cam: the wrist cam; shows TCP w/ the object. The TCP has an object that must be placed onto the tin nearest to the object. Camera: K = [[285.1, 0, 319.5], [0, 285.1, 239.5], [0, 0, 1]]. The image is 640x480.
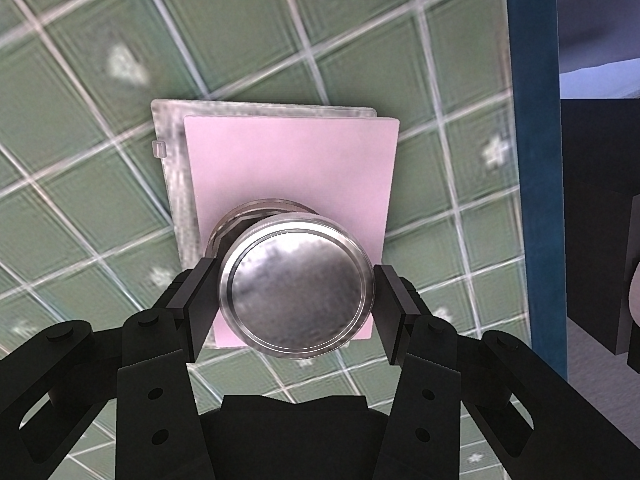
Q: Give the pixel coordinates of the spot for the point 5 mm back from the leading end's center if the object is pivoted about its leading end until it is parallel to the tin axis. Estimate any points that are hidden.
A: (297, 292)
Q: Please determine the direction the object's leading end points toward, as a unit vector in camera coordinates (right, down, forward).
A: [-0.06, -0.30, 0.95]
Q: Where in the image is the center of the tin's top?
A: (274, 271)
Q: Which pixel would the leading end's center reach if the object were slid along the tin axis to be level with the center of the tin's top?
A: (298, 275)
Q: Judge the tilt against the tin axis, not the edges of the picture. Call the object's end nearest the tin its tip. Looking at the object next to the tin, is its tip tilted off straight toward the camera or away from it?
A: Its tip is tilted off away from the camera.
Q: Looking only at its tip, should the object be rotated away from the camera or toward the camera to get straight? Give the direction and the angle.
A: Toward the camera, 9°
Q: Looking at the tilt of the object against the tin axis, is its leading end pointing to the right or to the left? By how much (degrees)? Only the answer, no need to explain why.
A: 1° right
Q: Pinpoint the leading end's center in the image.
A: (297, 285)
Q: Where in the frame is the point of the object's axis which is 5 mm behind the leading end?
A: (297, 290)
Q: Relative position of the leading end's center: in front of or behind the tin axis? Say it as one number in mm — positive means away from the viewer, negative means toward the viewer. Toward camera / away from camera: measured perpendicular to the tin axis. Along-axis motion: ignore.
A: 0.6
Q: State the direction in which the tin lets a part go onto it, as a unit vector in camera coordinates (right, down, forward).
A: [-0.05, -0.44, 0.90]
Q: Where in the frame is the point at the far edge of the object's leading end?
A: (290, 348)
